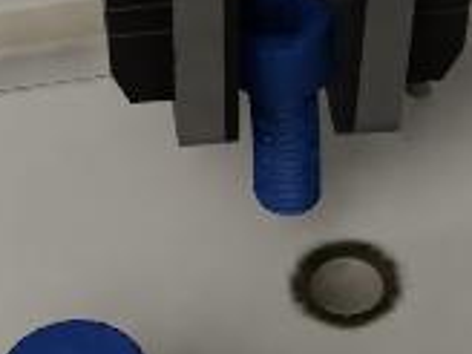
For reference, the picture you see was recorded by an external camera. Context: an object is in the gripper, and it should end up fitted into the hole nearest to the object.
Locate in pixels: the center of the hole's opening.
[346, 283]
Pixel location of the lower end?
[287, 193]
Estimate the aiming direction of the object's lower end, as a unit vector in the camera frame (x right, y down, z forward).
[0.14, 0.73, 0.67]
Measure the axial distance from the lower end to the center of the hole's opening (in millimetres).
14.2
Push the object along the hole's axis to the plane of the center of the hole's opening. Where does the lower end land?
[294, 265]
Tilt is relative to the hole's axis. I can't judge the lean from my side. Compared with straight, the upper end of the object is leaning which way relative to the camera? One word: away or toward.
away
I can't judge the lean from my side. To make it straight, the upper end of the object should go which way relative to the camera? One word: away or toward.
toward
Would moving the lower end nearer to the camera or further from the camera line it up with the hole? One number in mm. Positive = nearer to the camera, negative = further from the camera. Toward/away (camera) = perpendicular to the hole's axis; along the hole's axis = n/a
3.4
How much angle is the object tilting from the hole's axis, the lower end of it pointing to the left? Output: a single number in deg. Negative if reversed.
1
